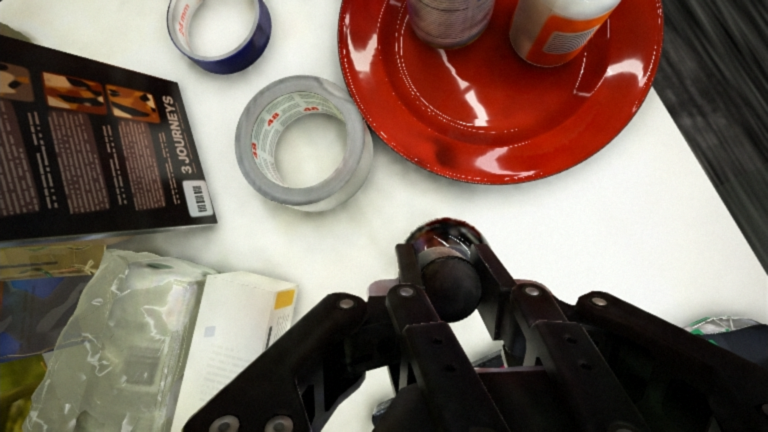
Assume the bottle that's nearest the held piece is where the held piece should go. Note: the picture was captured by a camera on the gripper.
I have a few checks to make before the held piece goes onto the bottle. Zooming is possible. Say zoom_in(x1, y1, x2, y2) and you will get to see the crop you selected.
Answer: zoom_in(370, 210, 480, 320)
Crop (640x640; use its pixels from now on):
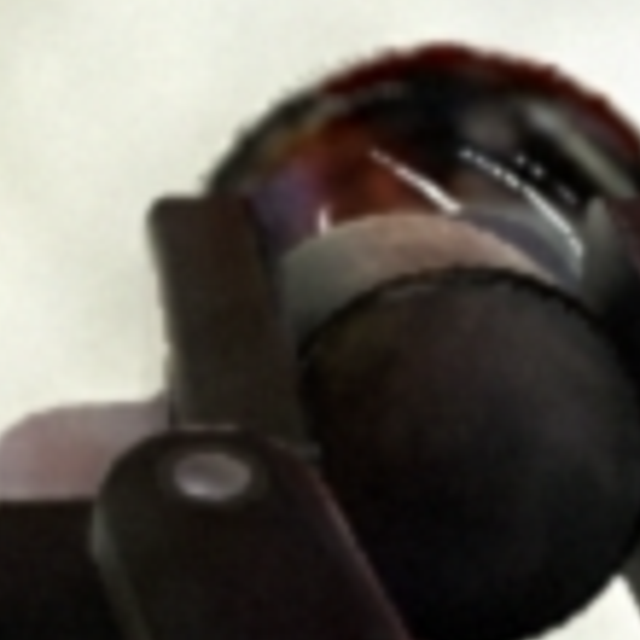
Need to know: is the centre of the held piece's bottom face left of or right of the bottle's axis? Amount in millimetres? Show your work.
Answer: Leading end at (399, 392), bottle at (465, 335)
Gap along the axis ≈ 38.1 mm
Pushed straight on, it lands at (385, 361)
Its miss has a component of 80.8 px left
Scale that way ≈ 11.36 px/mm
Offset = 80.8 / 11.36 = 7.1 mm
Answer: left, 7.1 mm
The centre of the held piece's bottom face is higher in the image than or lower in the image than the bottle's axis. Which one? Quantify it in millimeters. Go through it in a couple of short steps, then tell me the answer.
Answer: Leading end at (399, 392), bottle at (465, 335)
Gap along the axis ≈ 38.1 mm
Pushed straight on, it lands at (385, 361)
Its miss has a component of 26.2 px down in the image
Scale that way ≈ 11.34 px/mm
Offset = 26.2 / 11.34 = 2.3 mm
Answer: lower, 2.3 mm
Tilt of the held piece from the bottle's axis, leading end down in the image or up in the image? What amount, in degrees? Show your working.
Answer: Leading end at (399, 392)
20 mm back along its center line: (460, 468)
If it were straight, that would be at (409, 414)
The difference has a component of 54.6 px down in the image
At about 15.71 px/mm, that's 54.6 / 15.71 = 3.5 mm
Its back end leans asin(3.5 / 20) = 10° that way, so its leading end points up in the image
Answer: up, 10 deg
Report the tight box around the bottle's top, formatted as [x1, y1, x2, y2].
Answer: [340, 210, 593, 460]
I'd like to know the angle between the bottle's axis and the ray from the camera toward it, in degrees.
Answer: 4 deg
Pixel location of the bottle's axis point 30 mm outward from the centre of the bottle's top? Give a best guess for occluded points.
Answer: (489, 354)
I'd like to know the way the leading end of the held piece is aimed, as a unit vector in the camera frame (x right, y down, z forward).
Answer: [-0.06, -0.09, 0.99]
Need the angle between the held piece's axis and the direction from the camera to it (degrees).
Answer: 18 deg
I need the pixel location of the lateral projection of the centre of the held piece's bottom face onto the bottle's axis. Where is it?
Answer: (497, 360)
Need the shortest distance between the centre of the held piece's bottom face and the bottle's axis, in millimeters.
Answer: 7.5 mm
